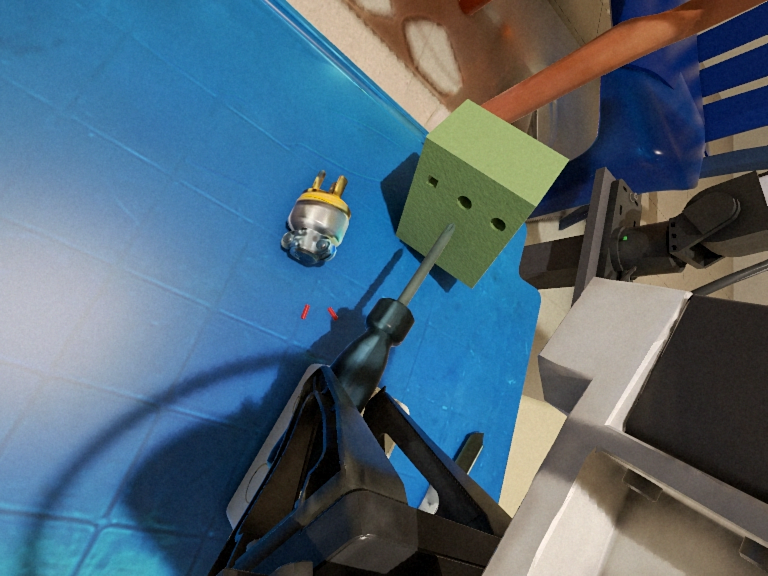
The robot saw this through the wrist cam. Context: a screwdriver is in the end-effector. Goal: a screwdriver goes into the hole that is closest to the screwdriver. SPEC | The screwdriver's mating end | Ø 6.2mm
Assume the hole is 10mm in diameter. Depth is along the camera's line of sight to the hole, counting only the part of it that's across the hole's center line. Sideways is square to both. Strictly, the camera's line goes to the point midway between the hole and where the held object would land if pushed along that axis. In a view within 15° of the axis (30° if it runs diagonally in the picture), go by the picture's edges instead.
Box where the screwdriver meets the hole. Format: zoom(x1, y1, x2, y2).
zoom(410, 170, 510, 270)
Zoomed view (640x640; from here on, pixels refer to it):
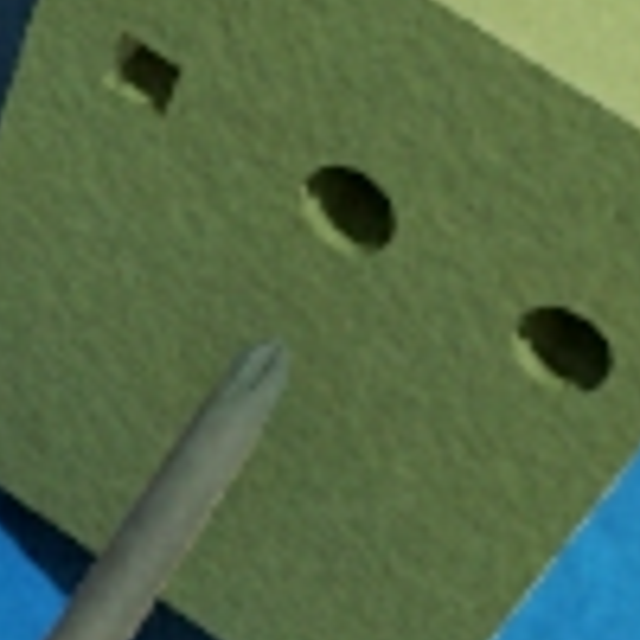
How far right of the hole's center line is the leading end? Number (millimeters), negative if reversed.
3.3
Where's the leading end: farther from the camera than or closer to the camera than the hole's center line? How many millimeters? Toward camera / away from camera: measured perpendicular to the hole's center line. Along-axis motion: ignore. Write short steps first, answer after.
Leading end at (280, 342), hole at (348, 210)
Gap along the axis ≈ 16.4 mm
Pushed straight in, it lands at (365, 243)
Its miss has a component of 13.2 px farther from the camera
Scale that way ≈ 7.68 px/mm
Offset = 13.2 / 7.68 = 1.7 mm
Answer: Farther, 1.7 mm
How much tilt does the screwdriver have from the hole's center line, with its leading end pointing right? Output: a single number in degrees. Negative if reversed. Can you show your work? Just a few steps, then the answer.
Leading end at (280, 342)
30 mm back along its center line: (137, 562)
If it were straight, that would be at (108, 543)
The difference has a component of 33.9 px right
At about 11.46 px/mm, that's 33.9 / 11.46 = 3.0 mm
Its tail end leans asin(3.0 / 30) = 6° that way, so its leading end points left
Answer: -6
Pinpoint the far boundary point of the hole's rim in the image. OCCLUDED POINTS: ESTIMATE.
(323, 239)
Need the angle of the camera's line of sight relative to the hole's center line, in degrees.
45 degrees
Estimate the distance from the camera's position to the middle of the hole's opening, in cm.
24.0 cm
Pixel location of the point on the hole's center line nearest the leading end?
(261, 310)
